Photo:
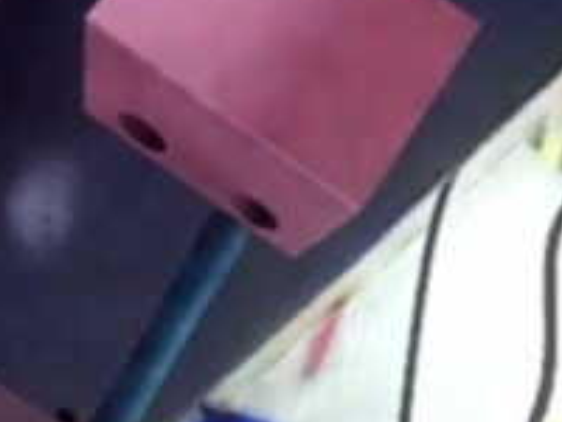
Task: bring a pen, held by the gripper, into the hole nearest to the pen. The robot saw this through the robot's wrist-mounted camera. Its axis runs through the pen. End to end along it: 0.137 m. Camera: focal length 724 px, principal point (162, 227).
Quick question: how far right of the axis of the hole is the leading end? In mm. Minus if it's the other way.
-3.0

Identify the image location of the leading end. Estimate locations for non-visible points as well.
(231, 220)

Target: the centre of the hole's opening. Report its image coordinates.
(252, 211)

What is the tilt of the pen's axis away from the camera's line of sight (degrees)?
66 degrees

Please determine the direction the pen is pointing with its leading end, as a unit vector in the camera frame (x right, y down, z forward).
[0.50, -0.79, 0.35]

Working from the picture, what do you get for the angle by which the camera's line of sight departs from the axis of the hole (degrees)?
70 degrees

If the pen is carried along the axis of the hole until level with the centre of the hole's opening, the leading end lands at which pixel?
(243, 204)
